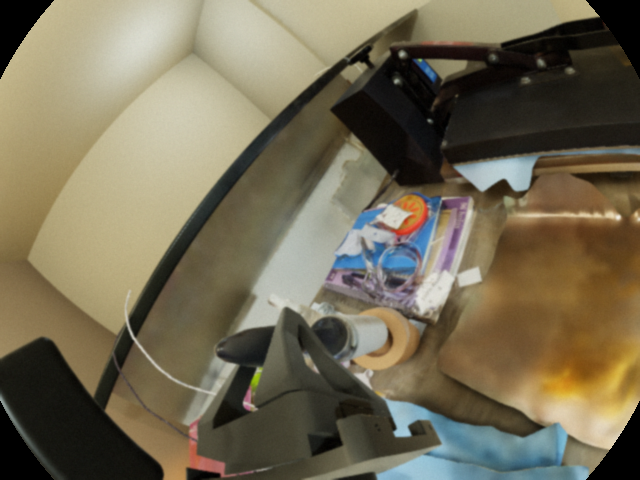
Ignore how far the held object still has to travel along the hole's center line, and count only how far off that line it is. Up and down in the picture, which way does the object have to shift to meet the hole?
Down
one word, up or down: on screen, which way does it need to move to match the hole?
down
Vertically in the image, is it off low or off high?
High
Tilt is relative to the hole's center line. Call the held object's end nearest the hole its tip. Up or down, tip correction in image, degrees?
Up 6°
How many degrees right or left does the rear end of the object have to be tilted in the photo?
4° right.
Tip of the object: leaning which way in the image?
Right
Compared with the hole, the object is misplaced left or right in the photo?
Left
